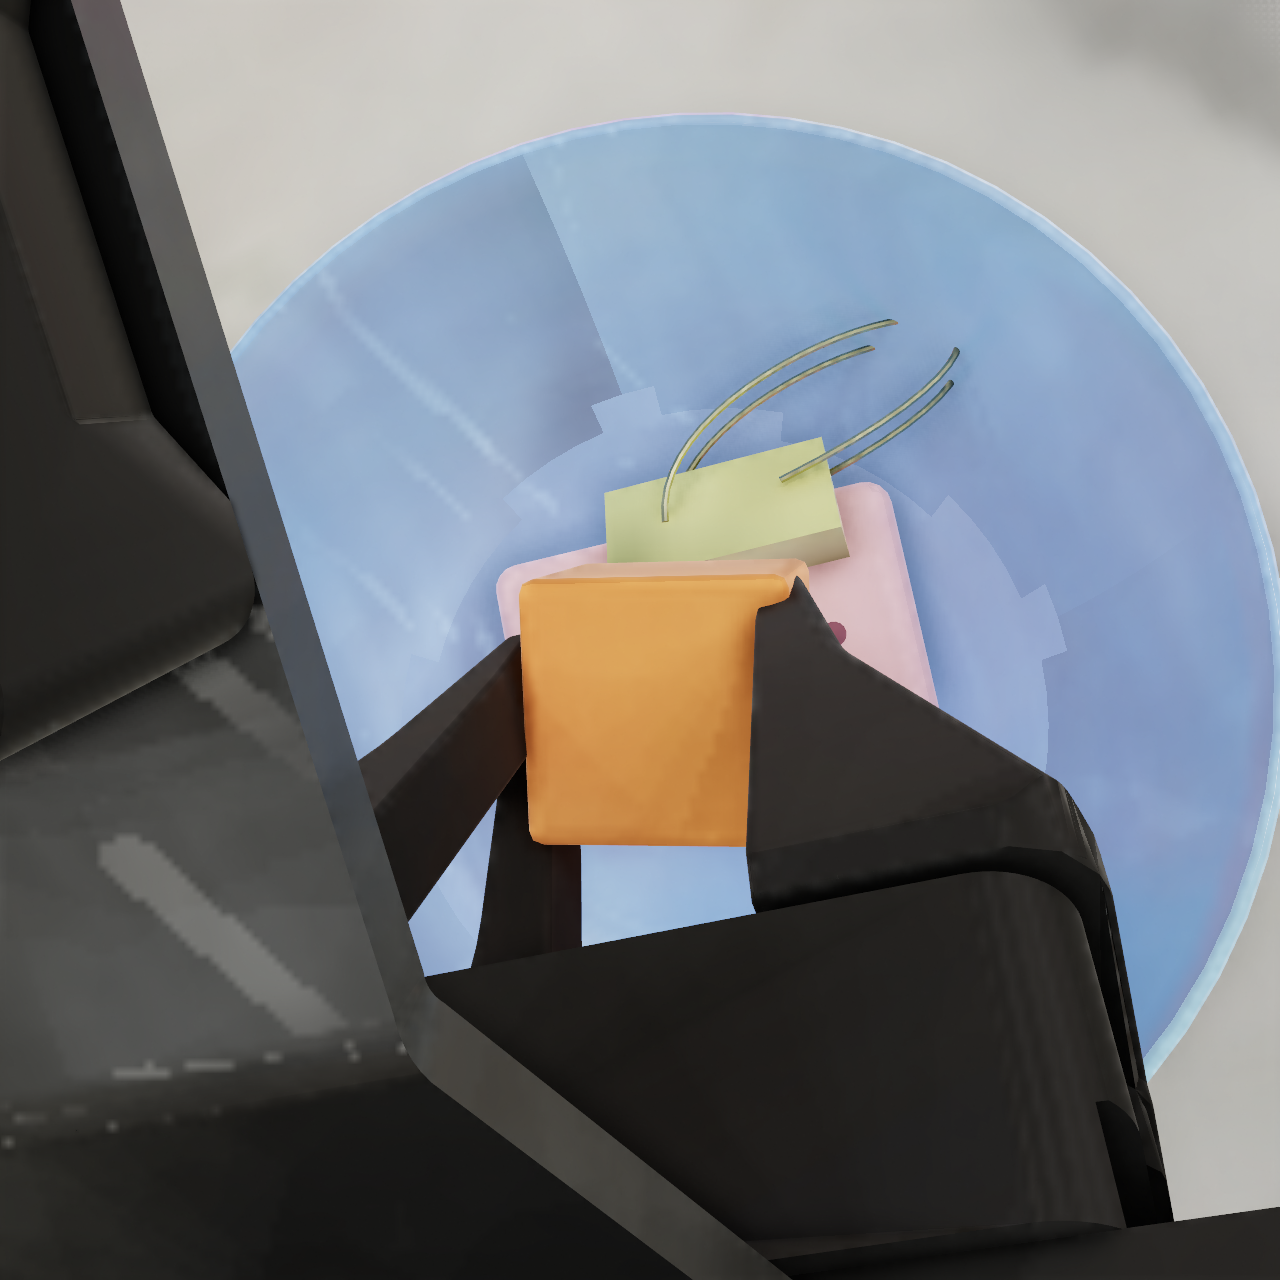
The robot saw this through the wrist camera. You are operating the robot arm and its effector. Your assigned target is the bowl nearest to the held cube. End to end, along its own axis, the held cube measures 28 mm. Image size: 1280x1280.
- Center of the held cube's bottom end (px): (695, 676)
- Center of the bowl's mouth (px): (657, 663)
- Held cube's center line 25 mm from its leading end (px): (657, 710)
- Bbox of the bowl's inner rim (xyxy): [117, 124, 1273, 1277]
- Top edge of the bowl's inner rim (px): (656, 125)
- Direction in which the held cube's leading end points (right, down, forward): [0.19, -0.11, 0.97]
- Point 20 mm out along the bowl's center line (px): (628, 634)
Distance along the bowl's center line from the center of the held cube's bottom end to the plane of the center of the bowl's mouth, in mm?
Unclear from nearly end-on: about 0 to 12 mm. A side view would settle it.
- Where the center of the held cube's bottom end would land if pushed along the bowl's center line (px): (702, 685)
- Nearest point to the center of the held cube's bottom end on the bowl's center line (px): (648, 653)
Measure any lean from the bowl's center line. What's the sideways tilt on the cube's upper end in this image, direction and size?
Left, 1.6°
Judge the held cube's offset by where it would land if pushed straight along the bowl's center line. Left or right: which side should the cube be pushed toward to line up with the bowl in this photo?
left
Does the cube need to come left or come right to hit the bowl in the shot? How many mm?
Left, 5.7 mm
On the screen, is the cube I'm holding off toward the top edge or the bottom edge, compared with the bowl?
bottom
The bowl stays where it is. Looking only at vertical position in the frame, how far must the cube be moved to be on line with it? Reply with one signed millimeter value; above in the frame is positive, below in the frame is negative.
+2.9 mm
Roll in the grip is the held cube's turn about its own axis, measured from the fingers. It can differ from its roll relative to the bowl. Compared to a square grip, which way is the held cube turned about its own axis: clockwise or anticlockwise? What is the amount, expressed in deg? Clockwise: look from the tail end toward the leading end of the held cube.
Clockwise, 12.1°
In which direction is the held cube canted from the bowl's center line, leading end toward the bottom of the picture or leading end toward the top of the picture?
Up
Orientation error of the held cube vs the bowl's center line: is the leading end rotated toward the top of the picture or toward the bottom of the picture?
Up
